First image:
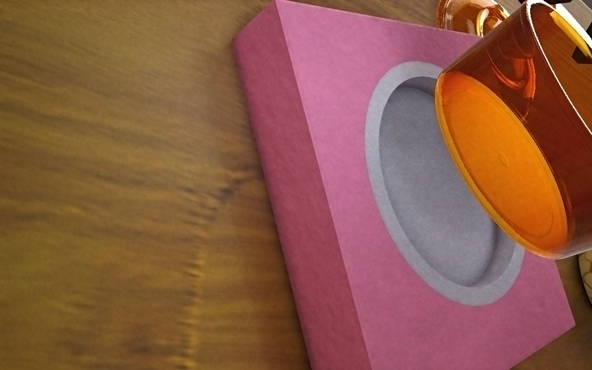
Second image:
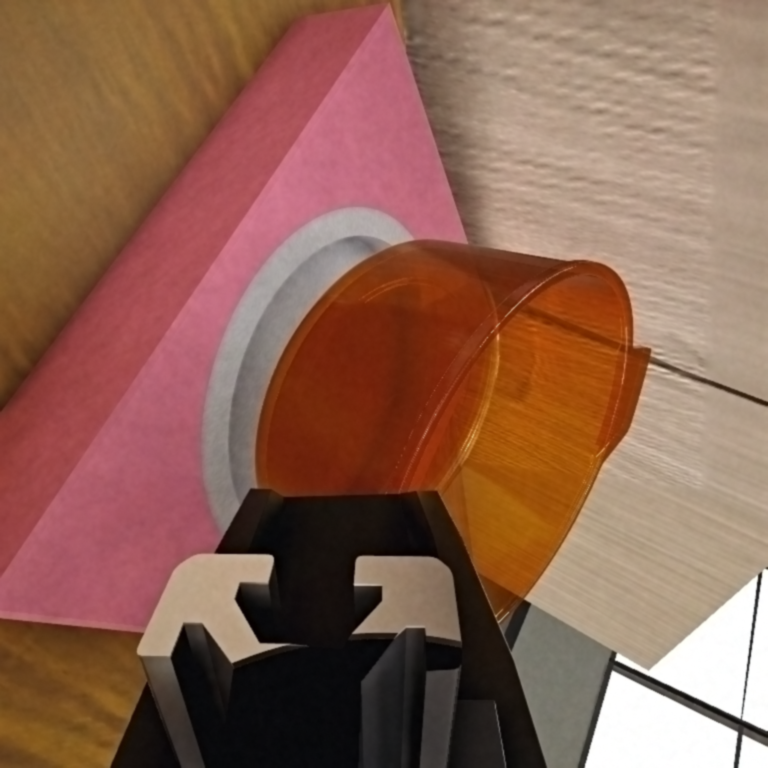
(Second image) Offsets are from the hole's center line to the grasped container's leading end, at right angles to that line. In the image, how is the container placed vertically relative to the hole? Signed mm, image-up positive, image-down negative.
+0.8 mm
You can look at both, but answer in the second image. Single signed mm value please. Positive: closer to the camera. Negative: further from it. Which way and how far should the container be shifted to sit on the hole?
-6.6
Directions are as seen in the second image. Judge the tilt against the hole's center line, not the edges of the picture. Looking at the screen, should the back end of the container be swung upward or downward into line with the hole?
upward
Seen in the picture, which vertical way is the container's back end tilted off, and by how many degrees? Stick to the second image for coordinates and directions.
Down, 8.3°
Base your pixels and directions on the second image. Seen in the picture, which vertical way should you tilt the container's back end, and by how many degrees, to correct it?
Up, 8.3°
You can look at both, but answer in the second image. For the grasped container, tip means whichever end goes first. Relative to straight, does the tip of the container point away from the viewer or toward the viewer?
away
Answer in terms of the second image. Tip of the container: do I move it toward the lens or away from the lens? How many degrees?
Toward the lens, 8.7°
